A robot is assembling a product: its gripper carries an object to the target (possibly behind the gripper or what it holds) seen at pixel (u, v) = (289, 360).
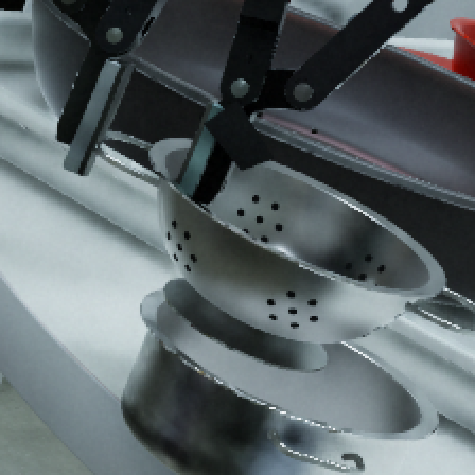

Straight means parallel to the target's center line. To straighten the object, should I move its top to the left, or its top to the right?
Top to the left
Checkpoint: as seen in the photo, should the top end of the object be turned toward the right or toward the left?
left
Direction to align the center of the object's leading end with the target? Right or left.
right
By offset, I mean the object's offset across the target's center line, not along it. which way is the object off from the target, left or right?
left
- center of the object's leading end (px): [244, 325]
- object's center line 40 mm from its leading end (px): [298, 215]
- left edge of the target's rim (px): [156, 304]
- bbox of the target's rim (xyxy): [155, 294, 423, 431]
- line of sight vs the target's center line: 73°
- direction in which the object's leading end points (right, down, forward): [-0.38, 0.86, 0.33]
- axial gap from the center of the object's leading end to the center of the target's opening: 0.0048 m
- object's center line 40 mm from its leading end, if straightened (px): [292, 211]
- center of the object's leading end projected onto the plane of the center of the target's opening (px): [238, 339]
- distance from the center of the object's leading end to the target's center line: 0.0172 m
